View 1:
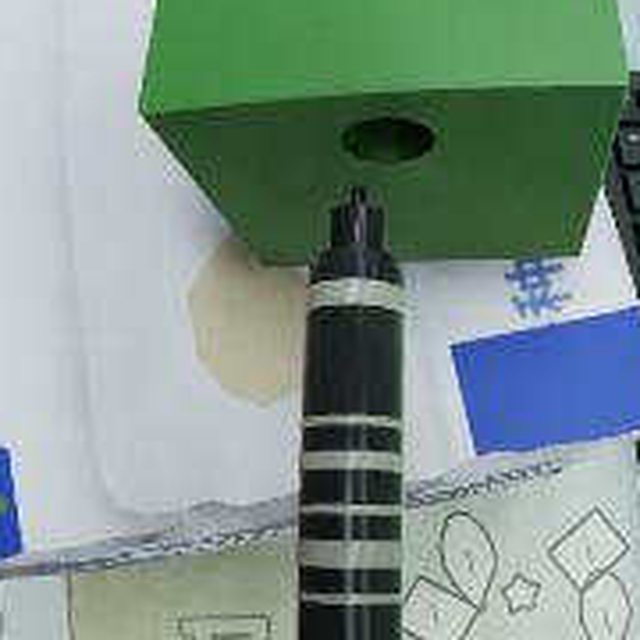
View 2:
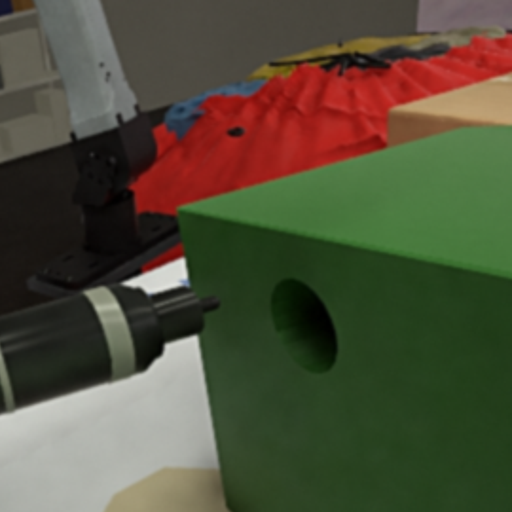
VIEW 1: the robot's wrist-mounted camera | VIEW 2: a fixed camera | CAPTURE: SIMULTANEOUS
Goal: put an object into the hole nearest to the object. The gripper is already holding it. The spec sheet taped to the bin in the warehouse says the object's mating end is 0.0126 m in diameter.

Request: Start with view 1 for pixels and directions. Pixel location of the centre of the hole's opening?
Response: [387, 141]
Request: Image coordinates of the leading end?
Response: [358, 185]
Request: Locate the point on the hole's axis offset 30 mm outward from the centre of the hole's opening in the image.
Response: [386, 348]
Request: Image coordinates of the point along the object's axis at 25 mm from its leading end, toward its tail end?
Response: [354, 373]
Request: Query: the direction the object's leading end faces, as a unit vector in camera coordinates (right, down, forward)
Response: [0.01, -0.97, 0.23]
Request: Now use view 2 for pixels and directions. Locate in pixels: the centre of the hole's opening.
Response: [301, 325]
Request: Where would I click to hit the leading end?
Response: [219, 301]
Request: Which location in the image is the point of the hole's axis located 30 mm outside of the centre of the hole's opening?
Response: [92, 389]
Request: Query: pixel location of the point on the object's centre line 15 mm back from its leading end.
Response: [115, 331]
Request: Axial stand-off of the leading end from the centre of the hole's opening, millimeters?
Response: 9 mm
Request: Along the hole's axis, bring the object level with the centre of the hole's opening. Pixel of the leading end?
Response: [282, 282]
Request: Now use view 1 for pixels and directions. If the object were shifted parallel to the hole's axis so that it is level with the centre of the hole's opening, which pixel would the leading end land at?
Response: [360, 123]
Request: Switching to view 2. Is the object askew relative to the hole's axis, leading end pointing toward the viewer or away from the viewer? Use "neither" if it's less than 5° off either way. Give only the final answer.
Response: neither
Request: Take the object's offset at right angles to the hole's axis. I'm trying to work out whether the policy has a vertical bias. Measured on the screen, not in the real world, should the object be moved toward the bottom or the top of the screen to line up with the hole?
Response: Bottom
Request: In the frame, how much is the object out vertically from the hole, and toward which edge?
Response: 6 mm, toward the top edge
